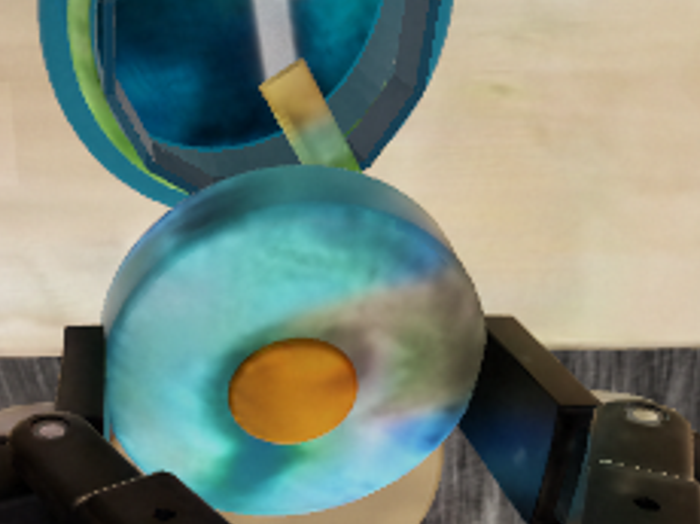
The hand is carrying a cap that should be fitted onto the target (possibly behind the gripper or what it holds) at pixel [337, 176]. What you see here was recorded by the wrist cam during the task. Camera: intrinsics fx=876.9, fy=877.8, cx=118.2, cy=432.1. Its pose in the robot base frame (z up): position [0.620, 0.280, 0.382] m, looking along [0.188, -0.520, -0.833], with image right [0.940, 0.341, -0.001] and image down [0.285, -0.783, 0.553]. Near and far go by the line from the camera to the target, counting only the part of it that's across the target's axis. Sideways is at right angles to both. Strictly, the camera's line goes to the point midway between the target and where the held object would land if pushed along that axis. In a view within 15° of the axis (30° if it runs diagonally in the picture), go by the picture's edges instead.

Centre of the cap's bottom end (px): (277, 335)
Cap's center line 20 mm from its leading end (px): (295, 397)
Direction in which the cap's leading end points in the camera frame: [-0.01, -0.63, 0.78]
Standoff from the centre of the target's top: 17.2 mm
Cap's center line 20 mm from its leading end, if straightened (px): (295, 387)
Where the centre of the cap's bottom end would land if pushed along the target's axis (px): (265, 297)
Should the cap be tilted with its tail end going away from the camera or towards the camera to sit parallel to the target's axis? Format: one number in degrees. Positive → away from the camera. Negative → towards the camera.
-5
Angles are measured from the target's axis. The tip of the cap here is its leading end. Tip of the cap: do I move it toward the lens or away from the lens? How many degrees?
Away from the lens, 5°
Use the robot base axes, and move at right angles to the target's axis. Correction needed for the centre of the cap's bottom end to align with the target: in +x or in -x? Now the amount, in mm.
+x, 2.1 mm
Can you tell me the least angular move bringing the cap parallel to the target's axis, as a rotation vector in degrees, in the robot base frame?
[-5, -3, 0]
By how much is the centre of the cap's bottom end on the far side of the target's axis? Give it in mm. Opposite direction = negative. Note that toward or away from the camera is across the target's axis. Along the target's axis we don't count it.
16.6
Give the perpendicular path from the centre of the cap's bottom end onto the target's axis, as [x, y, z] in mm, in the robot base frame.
[2.1, 27.8, 0.0]
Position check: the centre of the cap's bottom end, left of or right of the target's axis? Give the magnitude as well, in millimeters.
Left, 22.4 mm
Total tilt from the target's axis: 6°
